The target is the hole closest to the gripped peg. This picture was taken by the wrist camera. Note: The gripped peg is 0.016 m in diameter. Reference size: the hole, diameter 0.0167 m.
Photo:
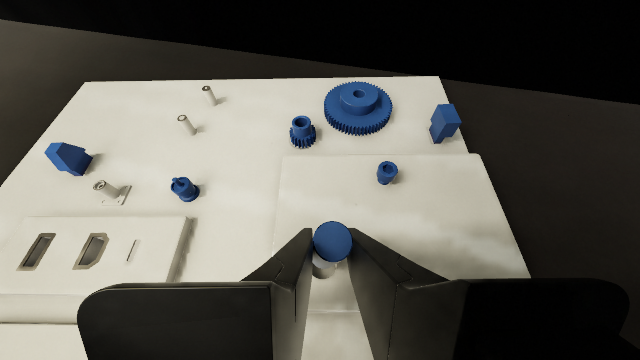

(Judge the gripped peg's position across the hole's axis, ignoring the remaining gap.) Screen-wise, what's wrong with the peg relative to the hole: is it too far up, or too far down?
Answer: It's too far up on the screen.
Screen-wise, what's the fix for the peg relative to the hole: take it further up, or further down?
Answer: Take it further down on the screen.
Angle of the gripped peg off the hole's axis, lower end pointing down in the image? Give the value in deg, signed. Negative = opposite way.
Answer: -7
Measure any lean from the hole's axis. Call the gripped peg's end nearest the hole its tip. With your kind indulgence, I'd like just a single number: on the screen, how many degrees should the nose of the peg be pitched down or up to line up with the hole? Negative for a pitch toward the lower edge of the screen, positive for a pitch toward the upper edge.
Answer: -7°
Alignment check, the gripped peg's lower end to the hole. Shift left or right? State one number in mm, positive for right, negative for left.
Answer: -1
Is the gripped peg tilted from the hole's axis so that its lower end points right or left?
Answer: left
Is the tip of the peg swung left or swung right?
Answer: It's swung left.
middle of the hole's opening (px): (322, 263)
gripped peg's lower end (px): (324, 254)
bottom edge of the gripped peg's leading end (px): (324, 269)
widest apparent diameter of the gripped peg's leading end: 29 px
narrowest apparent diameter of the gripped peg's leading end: 27 px
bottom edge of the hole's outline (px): (322, 279)
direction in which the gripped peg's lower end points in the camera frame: [-0.06, 0.40, 0.91]
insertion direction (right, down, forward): [0.03, 0.51, 0.86]
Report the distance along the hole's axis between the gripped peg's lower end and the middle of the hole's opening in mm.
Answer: Unclear when looking along the axis: roughly 3 to 18 mm. A look from the side would settle it.
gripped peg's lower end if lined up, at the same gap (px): (322, 262)
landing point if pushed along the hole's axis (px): (324, 256)
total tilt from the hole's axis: 8°
